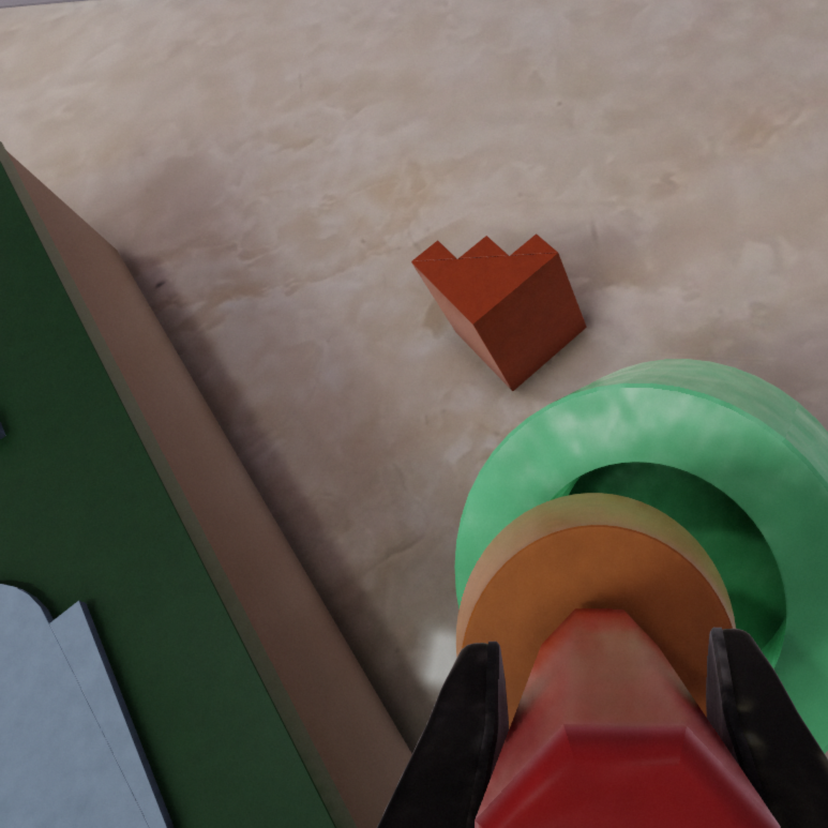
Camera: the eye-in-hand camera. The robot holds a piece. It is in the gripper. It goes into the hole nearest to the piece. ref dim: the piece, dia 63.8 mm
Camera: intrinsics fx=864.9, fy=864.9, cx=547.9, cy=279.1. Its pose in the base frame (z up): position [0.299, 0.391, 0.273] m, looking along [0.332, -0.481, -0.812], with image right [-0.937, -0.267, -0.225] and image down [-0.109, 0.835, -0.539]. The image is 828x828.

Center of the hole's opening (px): (647, 596)
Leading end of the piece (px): (595, 636)
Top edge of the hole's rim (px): (647, 462)
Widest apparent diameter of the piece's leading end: 302 px
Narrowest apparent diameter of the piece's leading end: 279 px
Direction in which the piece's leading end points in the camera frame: [0.04, 0.28, 0.96]

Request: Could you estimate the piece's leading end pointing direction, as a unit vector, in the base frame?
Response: [0.25, -0.23, -0.94]

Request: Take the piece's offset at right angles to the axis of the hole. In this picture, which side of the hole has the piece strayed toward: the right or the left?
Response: It has strayed toward the left.

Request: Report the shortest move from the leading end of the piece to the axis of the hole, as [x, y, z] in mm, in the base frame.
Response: [-6.5, -1.9, 1.3]

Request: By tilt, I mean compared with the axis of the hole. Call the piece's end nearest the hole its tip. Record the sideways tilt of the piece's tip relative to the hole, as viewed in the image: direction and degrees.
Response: Left, 16.5°

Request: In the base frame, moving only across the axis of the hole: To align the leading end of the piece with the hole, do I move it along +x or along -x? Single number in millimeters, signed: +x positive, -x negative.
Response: -7

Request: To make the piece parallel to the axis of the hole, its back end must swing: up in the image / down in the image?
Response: Down

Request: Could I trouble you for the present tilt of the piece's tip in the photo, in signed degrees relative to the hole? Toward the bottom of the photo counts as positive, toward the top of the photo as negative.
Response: +18.5°

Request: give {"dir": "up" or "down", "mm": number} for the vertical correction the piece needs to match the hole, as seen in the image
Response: {"dir": "up", "mm": 2}

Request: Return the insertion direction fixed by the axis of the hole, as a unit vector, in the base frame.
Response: [0.00, -0.57, -0.82]
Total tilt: 25.2°
